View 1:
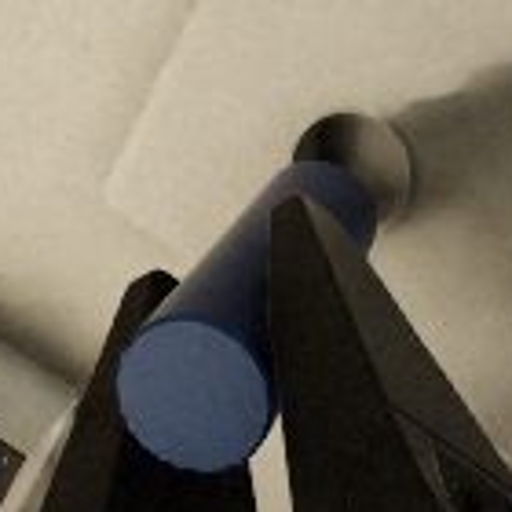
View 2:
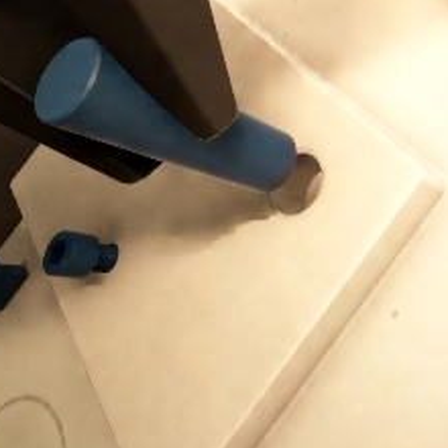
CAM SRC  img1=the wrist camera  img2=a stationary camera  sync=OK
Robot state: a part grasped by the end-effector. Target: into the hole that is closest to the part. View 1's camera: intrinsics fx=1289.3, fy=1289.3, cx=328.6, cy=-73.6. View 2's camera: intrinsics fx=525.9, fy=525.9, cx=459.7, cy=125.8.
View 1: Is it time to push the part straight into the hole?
No. Move the part 1.8 mm right and 2.8 mm up in the image. Then guide it straight in.
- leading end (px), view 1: (318, 217)
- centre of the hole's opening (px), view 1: (350, 171)
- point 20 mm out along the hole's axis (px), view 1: (316, 219)
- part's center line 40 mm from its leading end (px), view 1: (222, 353)
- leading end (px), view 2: (272, 161)
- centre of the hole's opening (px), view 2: (296, 183)
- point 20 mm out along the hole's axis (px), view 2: (237, 162)
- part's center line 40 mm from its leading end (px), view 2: (116, 99)
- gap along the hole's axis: 11.8 mm
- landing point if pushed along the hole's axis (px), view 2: (303, 174)
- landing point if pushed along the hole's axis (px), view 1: (338, 189)

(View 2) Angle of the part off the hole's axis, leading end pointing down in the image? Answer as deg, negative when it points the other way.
1

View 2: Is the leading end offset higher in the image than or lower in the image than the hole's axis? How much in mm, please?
higher, 3.0 mm

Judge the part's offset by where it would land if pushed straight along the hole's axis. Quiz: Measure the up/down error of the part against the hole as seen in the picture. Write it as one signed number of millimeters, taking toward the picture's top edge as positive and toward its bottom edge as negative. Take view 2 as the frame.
+3.0 mm
